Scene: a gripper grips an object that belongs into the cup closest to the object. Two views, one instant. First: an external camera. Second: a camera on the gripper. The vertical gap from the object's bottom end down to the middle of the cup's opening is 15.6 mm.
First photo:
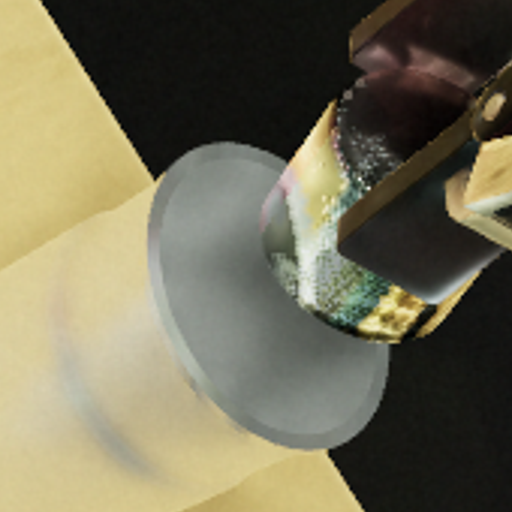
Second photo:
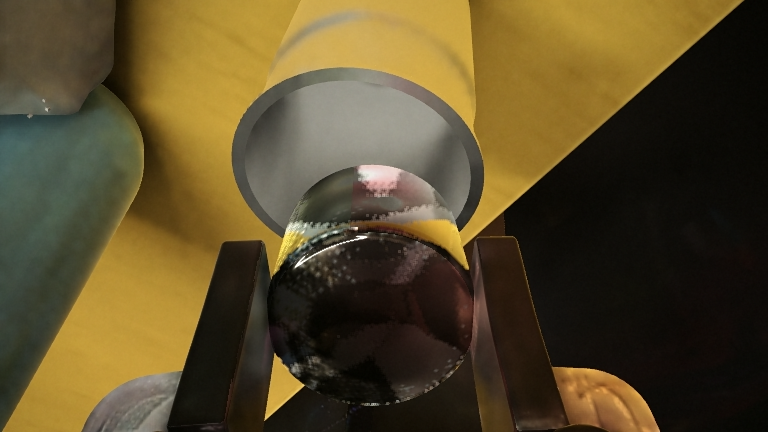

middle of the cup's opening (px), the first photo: (269, 295)
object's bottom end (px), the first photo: (356, 256)
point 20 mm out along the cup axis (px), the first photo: (347, 254)
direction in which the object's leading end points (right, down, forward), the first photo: [-0.39, 0.57, 0.72]
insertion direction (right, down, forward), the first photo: [-0.67, 0.35, 0.65]
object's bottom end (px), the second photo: (372, 245)
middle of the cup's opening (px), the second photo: (357, 178)
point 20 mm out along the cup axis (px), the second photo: (345, 240)
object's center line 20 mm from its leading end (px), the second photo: (371, 291)
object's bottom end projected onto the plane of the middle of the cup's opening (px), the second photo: (378, 197)
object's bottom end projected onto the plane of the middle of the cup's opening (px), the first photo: (295, 288)

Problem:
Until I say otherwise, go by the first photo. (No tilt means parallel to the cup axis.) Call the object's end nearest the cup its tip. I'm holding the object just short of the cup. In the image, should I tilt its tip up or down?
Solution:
Up

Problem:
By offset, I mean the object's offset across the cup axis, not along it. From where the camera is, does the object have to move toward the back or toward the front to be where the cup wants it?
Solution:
front

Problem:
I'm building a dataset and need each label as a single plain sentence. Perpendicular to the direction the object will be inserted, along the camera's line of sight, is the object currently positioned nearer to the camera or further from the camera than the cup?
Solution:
It is positioned further from the camera.

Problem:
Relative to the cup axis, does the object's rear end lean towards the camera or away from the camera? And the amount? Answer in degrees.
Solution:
9° towards

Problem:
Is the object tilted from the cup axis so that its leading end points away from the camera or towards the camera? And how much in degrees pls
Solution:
9° away

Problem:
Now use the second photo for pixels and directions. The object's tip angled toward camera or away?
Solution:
away

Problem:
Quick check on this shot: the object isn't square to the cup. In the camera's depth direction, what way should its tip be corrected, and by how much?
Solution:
Toward the camera, 21°

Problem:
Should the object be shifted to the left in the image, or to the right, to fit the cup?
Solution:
It should be shifted to the left.

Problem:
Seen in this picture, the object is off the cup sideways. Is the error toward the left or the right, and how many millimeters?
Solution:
Toward the right, 5.7 mm

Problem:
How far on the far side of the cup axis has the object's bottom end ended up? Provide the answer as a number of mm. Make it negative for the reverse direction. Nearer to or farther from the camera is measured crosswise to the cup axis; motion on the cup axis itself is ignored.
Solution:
4.8
